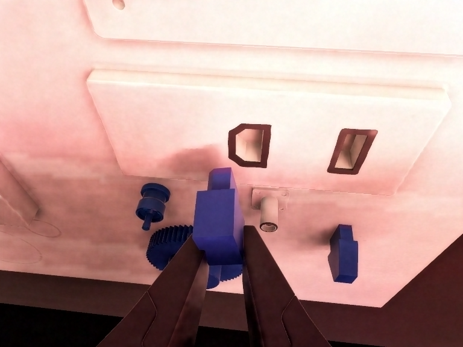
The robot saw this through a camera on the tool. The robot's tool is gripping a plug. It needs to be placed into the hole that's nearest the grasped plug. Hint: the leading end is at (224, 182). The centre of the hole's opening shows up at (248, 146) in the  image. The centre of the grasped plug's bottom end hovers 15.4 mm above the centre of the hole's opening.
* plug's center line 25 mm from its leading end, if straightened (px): (215, 246)
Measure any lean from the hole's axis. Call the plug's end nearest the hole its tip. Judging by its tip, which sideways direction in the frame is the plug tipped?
Left
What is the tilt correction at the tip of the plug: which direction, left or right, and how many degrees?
Right, 4°
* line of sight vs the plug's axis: 54°
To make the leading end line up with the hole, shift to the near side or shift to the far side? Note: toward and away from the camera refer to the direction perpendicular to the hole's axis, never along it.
near side
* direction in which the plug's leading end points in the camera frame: [0.03, -0.80, 0.60]
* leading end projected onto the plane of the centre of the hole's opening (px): (228, 150)
